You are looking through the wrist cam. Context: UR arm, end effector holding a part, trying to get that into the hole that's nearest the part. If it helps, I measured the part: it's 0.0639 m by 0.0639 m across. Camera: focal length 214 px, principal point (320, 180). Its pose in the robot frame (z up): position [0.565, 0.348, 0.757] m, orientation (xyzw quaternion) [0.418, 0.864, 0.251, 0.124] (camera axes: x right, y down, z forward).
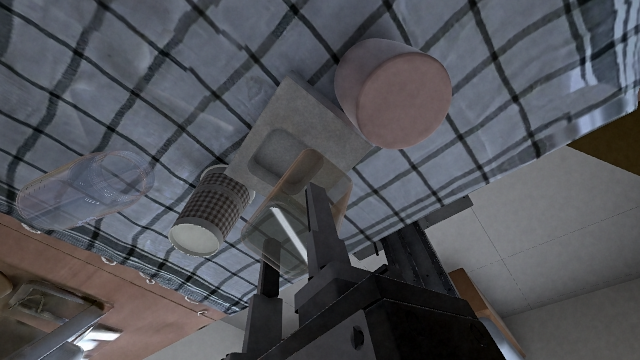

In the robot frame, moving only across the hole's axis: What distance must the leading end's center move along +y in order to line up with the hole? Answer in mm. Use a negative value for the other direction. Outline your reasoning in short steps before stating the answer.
Move right ≈ -34.1 mm, along [-0.46, 0.89, 0.00]
Move farther from the camera ≈ -12.5 mm, along [0.89, 0.46, 0.00]
y: -34.1 × 0.89 + -12.5 × 0.46 = -36.1 mm
So: -36.1

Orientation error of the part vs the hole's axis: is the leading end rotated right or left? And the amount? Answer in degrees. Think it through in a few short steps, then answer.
Leading end at (315, 184)
50 mm back along its center line: (301, 209)
If it were straight, that would be at (313, 216)
The difference has a component of 12.8 px left
At about 1.16 px/mm, that's 12.8 / 1.16 = 11.0 mm
Its tail end leans asin(11.0 / 50) = 13° that way, so its leading end points right
So: 13 degrees right

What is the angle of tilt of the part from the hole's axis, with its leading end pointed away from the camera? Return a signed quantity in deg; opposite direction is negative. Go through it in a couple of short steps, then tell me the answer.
If it were straight, the part would be seen about 34° from end-on
It's seen about 29° from end-on
Its tail end leans 34 - 29 = 5° closer to the camera, so its leading end points farther from the camera
So: +5

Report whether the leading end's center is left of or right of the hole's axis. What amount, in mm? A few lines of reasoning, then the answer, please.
Leading end at (315, 184), hole at (285, 164)
Gap along the axis ≈ 9.5 mm
Pushed straight in, it lands at (315, 179)
Its miss has a component of 31.9 px right
Scale that way ≈ 0.93 px/mm
Offset = 31.9 / 0.93 = 34.3 mm
So: 34.3 mm right

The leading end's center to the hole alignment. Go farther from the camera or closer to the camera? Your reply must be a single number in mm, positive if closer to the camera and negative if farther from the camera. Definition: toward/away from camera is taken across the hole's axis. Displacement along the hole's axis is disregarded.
+12.5

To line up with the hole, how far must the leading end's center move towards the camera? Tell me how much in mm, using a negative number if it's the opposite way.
+12.5

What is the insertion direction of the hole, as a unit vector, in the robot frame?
[0.00, 0.00, -1.00]

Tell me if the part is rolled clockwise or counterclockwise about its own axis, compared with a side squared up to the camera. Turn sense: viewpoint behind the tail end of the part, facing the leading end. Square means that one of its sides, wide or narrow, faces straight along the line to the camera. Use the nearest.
Clockwise

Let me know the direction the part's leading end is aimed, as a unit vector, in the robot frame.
[-0.02, 0.24, -0.97]
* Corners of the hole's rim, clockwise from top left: (275, 121), (328, 160), (293, 199), (242, 168)
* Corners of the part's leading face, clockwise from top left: (309, 142), (358, 183), (319, 220), (275, 185)
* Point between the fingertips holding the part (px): (291, 217)
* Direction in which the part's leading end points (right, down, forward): [0.20, -0.41, 0.89]
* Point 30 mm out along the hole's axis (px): (280, 179)
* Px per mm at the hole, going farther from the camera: 0.8
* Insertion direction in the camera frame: [0.01, -0.54, 0.84]
